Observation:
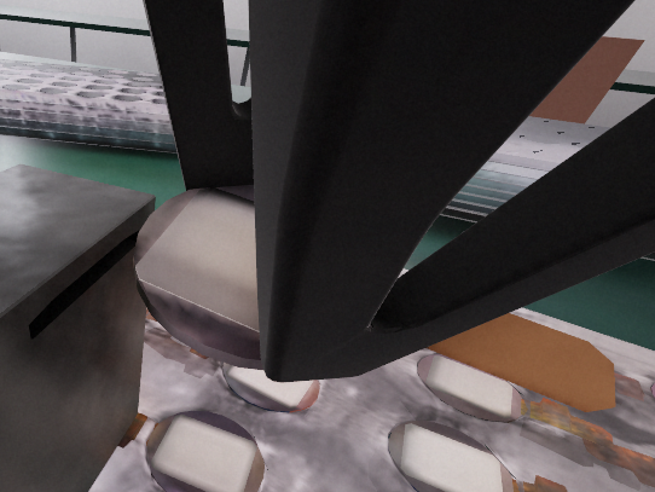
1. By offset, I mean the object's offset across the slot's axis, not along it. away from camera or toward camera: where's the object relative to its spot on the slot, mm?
toward camera, 2 mm
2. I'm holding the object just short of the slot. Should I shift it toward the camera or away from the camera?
I should shift it away from the camera.
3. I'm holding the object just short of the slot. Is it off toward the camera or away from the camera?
It's off toward the camera.
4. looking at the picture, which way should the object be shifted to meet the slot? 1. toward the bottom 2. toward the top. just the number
1
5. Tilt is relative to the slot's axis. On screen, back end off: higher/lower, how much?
Lower, 4°
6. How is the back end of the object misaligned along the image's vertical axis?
Tilted down
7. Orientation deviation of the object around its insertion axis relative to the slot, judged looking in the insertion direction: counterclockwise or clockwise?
counterclockwise
